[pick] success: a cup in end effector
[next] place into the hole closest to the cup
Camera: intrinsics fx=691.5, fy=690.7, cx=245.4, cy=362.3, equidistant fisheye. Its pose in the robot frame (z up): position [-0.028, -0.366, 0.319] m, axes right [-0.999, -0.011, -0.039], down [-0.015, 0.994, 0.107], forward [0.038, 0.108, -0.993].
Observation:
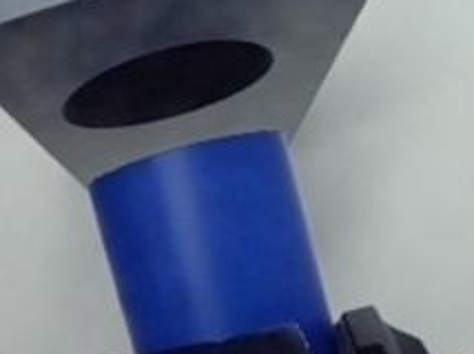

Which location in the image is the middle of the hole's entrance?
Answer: (168, 88)
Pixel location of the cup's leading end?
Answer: (185, 160)
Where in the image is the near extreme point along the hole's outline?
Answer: (158, 50)
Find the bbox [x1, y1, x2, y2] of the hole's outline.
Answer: [62, 40, 273, 128]
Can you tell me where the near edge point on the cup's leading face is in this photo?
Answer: (181, 146)
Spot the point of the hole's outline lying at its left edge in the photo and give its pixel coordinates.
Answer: (64, 119)
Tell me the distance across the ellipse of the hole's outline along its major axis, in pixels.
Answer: 218 px
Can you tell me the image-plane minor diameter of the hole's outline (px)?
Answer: 68 px
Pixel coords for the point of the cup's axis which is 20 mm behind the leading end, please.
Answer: (206, 237)
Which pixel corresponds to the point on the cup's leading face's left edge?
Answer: (88, 187)
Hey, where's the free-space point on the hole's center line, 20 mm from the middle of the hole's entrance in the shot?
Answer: (189, 163)
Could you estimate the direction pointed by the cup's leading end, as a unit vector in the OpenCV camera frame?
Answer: [-0.25, -0.95, -0.18]
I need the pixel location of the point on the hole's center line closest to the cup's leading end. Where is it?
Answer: (187, 155)
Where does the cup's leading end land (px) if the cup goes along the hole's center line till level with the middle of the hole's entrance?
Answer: (167, 94)
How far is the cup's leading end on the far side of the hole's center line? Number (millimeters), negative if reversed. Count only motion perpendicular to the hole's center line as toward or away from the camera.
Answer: +4.6
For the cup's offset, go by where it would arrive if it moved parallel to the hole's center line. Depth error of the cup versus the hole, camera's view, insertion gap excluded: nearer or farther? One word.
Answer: farther
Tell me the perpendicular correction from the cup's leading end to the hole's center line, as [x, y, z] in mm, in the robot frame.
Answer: [-1.0, -0.3, 4.5]
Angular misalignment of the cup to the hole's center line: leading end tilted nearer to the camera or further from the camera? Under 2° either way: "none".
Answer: Nearer
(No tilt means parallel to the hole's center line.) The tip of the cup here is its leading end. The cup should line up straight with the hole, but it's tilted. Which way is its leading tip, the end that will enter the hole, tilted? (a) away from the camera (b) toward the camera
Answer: b
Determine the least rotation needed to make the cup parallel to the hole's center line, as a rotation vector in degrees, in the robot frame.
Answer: [5, 1, 1]
